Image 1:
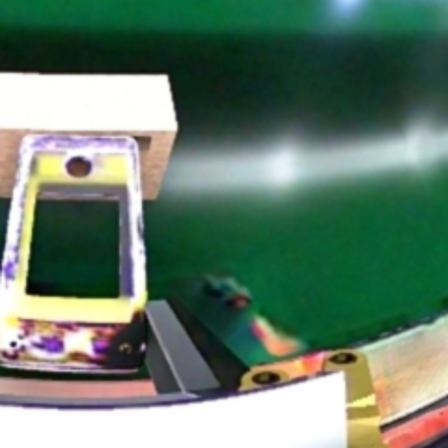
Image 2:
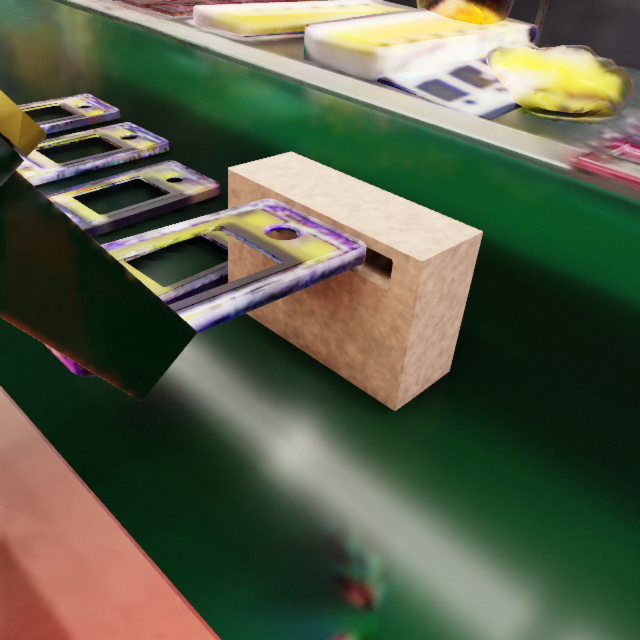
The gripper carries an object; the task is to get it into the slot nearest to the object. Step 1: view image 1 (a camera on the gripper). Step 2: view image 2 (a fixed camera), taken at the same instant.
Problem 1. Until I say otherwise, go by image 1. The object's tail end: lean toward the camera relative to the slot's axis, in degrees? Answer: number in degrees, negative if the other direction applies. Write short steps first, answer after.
Leading end at [79, 139]
50 mm back along its center line: [75, 236]
If it were straight, that would be at [78, 236]
The difference has a component of 0.5 px toward the camera
At about 1.05 px/mm, that's 0.5 / 1.05 = 0.5 mm
Its tail end leans asin(0.5 / 50) = 1° that way, so its leading end points away from the camera
Answer: 1
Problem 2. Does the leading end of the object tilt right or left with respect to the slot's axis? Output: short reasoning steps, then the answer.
Leading end at [79, 139]
50 mm back along its center line: [75, 236]
If it were straight, that would be at [78, 236]
The difference has a component of 3.5 px left
At about 2.56 px/mm, that's 3.5 / 2.56 = 1.4 mm
Its tail end leans asin(1.4 / 50) = 2° that way, so its leading end points right
Answer: Right
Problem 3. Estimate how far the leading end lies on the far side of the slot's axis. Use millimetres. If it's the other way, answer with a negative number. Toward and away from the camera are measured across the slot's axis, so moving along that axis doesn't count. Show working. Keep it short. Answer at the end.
Image 1: leading end at [79, 139], slot at [89, 143]
Image 2: leading end at [317, 227], slot at [329, 244]
Let g be the gap along the axis, d the offset away from image 1's camera, and s the offset to the right in image 1
s ≈ -4.7 mm
In image 1 it looks -2.1 mm out along the axis: 0.8 g + 0.6 d + 0.01 s = -2.1
In image 2 it looks -7.2 mm across the axis (down is positive): 0.82 d + 0.57 s = -7.2
Solving: g = 1.6 mm, d = -5.5 mm
Answer: -5.5
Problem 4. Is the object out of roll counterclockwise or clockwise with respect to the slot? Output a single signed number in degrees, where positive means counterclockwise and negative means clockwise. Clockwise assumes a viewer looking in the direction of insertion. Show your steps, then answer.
Across its leading end, its midline runs from [25, 137] to [133, 140]
Matched to the slot, that would run from [25, 136] to [133, 140]
So it's rolled about 1° counterclockwise
Answer: 1
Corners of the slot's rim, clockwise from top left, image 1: [27, 134], [152, 136], [148, 150], [28, 149]
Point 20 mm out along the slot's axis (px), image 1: [90, 178]
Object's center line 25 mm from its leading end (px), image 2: [264, 245]
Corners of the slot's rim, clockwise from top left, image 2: [276, 202], [393, 260], [388, 290], [275, 230]
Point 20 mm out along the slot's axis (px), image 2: [289, 260]
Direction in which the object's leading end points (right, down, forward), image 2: [0.72, -0.33, 0.61]
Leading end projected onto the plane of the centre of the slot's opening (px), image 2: [321, 226]
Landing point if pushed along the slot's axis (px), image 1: [79, 136]
